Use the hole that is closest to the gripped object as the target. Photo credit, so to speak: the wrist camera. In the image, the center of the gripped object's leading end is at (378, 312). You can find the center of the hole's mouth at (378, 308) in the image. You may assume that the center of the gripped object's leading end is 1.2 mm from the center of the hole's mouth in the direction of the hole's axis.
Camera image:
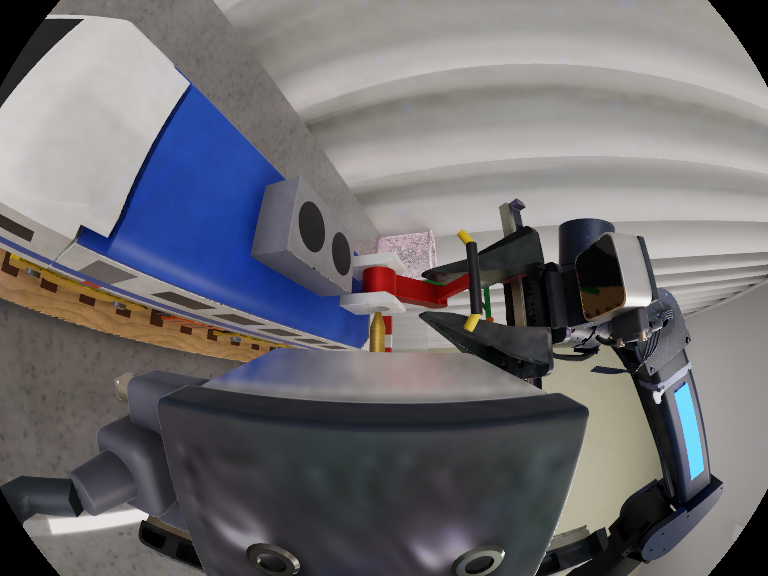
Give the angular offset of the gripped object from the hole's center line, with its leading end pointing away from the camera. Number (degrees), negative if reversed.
-2
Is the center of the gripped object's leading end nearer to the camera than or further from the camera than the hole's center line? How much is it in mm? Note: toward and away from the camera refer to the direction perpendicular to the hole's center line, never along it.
Unclear from this view: somewhere between 4.0 mm nearer and 6.0 mm further. I'd look again from closer, or from another side.
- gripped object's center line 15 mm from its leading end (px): (377, 340)
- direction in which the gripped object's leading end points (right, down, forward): [0.03, -0.96, 0.27]
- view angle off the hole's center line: 77°
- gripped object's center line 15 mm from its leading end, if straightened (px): (377, 340)
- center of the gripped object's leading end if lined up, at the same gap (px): (378, 310)
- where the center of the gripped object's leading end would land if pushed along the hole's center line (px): (378, 310)
